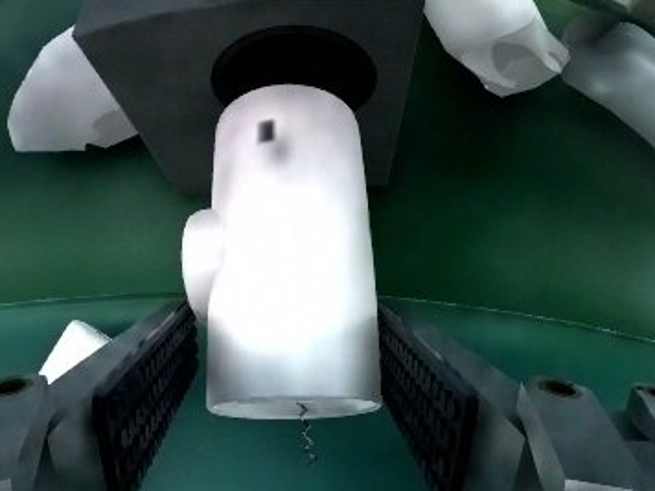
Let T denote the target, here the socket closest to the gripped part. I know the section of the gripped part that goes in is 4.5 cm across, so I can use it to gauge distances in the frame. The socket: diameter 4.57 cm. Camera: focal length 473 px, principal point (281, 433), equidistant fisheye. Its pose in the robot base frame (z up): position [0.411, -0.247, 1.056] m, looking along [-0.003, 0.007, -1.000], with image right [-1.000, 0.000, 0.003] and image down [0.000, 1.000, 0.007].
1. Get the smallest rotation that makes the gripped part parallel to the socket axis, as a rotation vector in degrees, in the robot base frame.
[-5, 0, -1]

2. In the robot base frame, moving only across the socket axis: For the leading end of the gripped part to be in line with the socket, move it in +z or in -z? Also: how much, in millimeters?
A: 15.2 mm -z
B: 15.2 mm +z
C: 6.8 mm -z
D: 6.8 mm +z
D

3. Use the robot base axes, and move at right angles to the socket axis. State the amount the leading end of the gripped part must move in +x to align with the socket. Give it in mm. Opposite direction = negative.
-2.2

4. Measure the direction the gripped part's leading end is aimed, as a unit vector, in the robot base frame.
[0.02, -1.00, -0.09]

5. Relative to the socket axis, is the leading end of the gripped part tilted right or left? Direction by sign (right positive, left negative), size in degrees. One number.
-1

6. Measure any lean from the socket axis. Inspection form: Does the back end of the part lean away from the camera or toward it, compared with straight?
The back end leans 5° toward the camera.

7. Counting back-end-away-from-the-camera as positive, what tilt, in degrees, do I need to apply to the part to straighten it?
5 degrees

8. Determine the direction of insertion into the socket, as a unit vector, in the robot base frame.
[0.01, -1.00, 0.00]

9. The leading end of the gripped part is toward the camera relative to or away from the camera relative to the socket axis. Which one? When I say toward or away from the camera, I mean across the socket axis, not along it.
away

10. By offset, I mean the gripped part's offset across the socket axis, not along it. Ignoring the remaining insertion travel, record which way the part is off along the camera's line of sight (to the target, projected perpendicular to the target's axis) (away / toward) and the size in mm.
Away, 6.7 mm

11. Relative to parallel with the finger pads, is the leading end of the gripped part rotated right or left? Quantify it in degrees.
1° left

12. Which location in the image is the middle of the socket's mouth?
(293, 82)

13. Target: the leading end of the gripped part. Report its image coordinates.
(287, 127)

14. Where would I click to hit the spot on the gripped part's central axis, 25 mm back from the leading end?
(289, 188)

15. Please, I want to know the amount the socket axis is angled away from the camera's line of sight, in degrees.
48

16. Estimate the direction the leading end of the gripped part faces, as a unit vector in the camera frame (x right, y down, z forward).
[-0.02, -1.00, 0.08]

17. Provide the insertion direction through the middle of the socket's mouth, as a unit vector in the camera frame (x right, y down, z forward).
[-0.01, -1.00, -0.01]

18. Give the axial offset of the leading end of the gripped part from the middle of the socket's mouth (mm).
14.8

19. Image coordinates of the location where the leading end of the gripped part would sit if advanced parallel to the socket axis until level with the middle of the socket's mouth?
(286, 94)

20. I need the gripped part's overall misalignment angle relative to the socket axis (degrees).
5
